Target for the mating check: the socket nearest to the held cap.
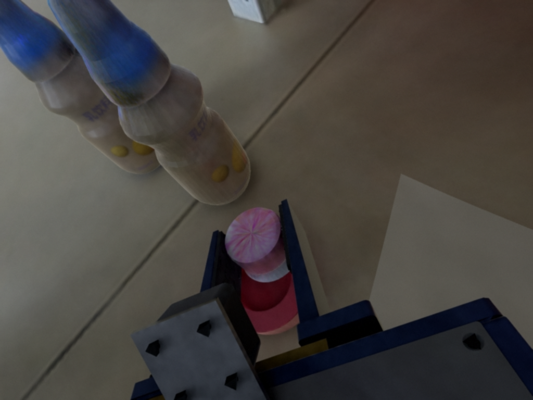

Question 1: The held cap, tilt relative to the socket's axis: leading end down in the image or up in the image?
down
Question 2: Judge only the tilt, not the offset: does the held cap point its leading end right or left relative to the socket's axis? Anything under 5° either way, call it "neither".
right
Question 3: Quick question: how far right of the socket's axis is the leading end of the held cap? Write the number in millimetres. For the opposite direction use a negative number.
12.1
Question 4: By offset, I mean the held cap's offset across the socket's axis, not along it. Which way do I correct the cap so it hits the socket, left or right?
left
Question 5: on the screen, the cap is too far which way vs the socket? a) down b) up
b
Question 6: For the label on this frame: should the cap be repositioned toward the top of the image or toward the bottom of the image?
Bottom
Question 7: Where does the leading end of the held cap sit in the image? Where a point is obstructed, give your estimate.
x=269, y=251
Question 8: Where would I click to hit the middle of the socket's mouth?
x=260, y=278
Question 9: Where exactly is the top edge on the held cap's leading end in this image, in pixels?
x=271, y=224
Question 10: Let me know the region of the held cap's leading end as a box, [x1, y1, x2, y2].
[241, 223, 299, 282]
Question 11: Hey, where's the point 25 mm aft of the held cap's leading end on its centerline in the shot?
x=251, y=233
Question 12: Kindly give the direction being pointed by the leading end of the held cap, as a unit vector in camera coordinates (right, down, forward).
[0.41, 0.53, 0.75]
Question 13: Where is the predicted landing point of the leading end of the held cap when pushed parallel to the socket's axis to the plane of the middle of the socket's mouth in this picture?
x=277, y=259
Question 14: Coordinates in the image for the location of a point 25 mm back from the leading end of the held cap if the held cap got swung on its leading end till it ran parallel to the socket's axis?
x=256, y=238
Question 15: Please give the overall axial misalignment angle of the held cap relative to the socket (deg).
10°
